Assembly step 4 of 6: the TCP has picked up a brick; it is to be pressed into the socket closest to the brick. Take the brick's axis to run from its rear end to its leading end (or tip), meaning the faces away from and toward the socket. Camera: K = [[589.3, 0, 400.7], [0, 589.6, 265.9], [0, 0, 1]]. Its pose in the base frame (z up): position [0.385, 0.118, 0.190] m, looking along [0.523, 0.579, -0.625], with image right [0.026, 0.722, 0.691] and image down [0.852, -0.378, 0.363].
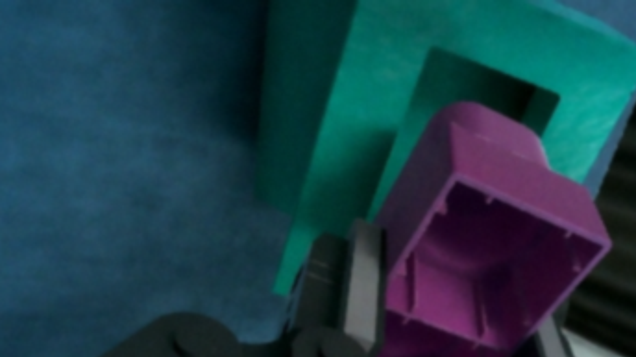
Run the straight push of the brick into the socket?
Not yet. Swing the brick's rear end 7 degrees toward the viewer, pivoting on its leading end. Twist it 6 degrees anticlockwise, as seen from its rear end. Shift the brick 2.4 mm to the right and 1.9 mm toward the viewer. Then slide it straight in.

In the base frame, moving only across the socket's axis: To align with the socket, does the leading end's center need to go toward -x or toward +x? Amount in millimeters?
2.1 mm -x

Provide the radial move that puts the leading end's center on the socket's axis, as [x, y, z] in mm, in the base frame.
[-2.1, 1.6, 1.6]

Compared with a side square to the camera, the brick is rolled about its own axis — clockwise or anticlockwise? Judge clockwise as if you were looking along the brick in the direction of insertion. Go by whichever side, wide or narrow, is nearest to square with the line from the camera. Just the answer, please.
clockwise

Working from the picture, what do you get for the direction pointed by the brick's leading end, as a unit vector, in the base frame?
[-0.13, 0.70, -0.70]

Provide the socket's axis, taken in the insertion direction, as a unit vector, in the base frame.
[0.00, 0.70, -0.71]
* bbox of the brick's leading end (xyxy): [338, 87, 558, 316]
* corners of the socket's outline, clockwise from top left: x=430, y=44, x=562, y=95, x=457, y=304, x=347, y=270
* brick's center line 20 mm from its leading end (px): x=441, y=270
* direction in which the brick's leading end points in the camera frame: [0.02, -0.63, 0.78]
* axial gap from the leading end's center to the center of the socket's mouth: 11.4 mm
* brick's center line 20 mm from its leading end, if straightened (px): x=441, y=260
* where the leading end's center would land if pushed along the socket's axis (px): x=436, y=198
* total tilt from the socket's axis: 7 degrees
